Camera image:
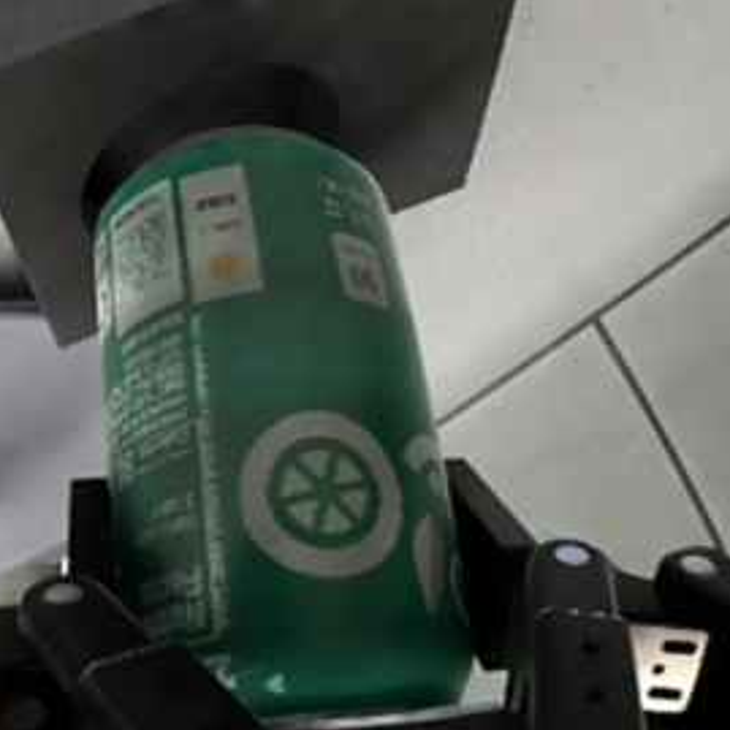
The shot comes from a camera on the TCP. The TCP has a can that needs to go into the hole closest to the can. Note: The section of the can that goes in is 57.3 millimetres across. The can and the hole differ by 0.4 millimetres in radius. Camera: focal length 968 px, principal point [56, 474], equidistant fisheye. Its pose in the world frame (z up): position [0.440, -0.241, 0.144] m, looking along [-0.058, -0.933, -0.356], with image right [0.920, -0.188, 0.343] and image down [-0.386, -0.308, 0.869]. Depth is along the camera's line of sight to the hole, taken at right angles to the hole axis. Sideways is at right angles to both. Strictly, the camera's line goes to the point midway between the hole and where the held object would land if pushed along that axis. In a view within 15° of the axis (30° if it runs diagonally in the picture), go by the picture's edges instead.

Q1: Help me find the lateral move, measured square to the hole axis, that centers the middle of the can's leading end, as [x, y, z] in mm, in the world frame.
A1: [-0.5, -0.2, 0.0]
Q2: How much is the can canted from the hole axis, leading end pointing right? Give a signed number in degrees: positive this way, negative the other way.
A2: +17
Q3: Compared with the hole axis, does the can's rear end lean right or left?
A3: left
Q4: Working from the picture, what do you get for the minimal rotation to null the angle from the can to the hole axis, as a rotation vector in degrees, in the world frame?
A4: [3, 18, 0]
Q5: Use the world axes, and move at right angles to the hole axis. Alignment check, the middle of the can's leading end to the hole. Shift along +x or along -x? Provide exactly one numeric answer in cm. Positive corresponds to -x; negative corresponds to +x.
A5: +0.1
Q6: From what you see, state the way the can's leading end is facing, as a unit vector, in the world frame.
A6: [0.31, -0.06, -0.95]
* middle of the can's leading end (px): [236, 201]
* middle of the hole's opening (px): [214, 168]
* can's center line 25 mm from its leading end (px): [253, 308]
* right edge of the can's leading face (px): [350, 170]
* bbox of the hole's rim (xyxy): [80, 62, 339, 257]
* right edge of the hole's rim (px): [337, 100]
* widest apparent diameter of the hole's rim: 283 px
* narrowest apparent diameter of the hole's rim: 158 px
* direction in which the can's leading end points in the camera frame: [-0.03, -0.93, 0.37]
